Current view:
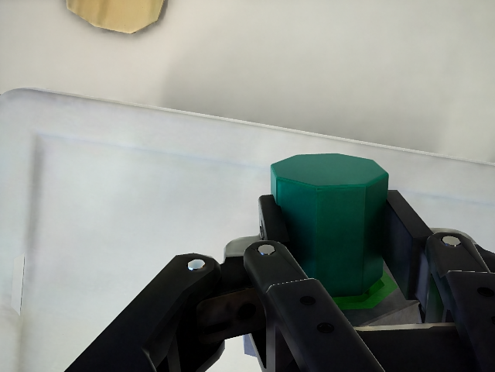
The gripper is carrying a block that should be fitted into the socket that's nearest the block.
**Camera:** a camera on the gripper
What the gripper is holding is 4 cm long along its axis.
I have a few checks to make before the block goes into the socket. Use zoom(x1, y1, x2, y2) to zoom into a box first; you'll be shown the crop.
zoom(230, 130, 450, 350)
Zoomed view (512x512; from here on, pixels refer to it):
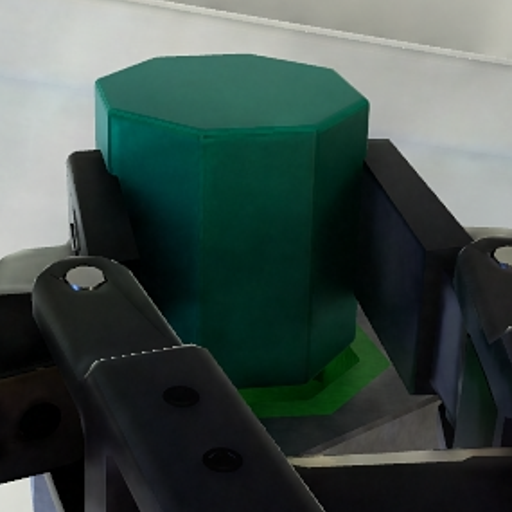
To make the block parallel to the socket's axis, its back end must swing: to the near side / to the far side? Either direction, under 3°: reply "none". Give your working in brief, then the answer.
If it were straight, the block would be seen about 66° from end-on
It's seen about 60° from end-on
Its back end leans 66 - 60 = 6° to the near side, so its leading end points to the far side
=> Far side
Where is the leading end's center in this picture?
(222, 326)
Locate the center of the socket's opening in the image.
(221, 342)
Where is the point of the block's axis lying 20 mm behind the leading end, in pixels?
(224, 211)
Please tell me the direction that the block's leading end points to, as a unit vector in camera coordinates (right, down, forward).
[0.03, 0.94, 0.34]
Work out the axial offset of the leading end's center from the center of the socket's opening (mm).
1.9
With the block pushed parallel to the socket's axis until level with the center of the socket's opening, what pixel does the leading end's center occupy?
(221, 337)
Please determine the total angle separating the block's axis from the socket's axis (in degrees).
5
